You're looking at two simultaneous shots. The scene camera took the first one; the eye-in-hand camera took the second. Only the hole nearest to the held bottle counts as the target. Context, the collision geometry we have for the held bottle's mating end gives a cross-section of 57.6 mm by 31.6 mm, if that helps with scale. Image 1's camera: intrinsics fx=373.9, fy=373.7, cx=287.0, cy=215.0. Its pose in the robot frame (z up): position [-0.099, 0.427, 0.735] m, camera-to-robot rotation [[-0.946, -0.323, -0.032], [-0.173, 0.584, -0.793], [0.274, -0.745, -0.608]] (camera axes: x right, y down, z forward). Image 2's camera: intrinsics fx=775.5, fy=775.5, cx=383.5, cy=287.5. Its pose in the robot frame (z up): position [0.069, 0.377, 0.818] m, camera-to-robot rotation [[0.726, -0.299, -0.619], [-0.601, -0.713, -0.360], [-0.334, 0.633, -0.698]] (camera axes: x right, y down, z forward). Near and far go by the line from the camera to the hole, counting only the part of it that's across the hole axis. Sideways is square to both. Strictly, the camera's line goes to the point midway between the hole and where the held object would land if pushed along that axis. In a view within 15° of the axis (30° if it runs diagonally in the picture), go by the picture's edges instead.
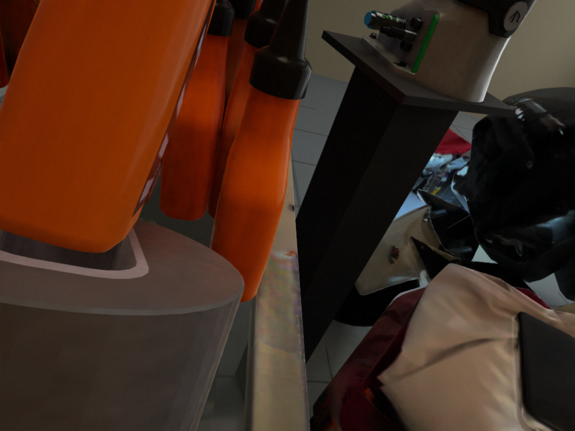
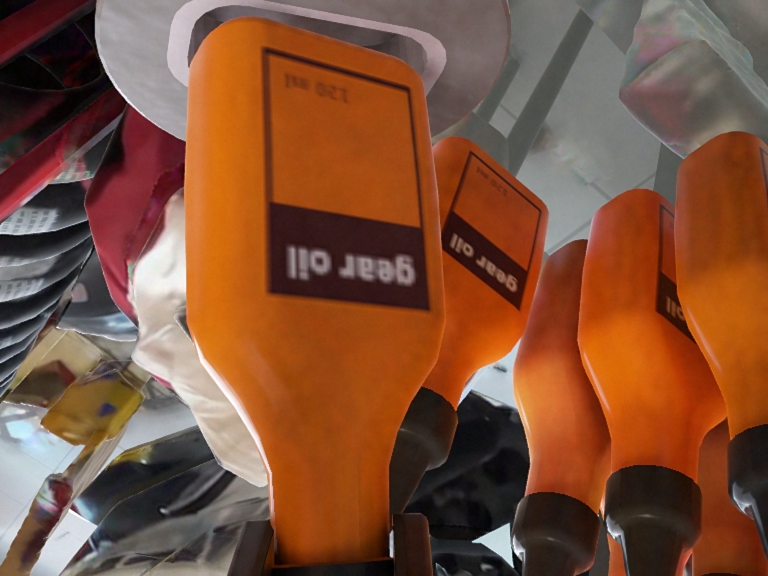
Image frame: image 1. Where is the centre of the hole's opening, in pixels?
(69, 230)

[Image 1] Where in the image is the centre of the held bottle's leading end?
(68, 223)

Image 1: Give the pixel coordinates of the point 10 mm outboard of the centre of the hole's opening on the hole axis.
(80, 195)

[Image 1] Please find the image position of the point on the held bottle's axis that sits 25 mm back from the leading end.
(100, 136)

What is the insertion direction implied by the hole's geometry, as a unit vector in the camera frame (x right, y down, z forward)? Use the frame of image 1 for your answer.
[-0.32, 0.94, 0.05]

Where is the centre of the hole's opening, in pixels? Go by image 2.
(309, 63)

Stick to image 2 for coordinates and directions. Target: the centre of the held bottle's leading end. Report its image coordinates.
(309, 68)

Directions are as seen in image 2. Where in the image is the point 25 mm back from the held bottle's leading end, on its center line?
(313, 157)

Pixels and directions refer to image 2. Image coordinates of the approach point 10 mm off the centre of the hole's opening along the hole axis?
(310, 97)

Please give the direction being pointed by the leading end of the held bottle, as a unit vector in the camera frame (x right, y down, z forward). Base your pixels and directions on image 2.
[-0.07, -0.94, 0.32]

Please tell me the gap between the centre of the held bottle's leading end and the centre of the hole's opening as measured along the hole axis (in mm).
1.8

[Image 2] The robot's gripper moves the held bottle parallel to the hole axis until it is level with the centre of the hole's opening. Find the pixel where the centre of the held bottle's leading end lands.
(309, 61)

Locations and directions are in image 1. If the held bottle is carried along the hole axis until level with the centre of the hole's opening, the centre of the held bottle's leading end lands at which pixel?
(66, 229)

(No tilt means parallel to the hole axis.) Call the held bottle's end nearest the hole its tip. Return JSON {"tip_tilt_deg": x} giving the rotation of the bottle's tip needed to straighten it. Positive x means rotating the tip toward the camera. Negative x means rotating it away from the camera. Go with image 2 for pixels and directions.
{"tip_tilt_deg": -3}

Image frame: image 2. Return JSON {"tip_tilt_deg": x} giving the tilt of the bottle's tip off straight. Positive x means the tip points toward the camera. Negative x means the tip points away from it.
{"tip_tilt_deg": 3}

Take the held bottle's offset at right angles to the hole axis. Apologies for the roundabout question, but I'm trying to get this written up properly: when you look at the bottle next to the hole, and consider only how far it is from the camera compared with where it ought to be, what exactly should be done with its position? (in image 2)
Move it farther from the camera

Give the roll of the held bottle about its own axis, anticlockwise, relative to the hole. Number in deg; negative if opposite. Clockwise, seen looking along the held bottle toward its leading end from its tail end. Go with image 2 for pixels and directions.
-11

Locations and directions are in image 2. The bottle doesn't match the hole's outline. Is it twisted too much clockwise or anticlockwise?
clockwise

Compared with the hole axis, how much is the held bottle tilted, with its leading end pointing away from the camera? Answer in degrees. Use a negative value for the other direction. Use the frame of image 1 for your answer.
-1
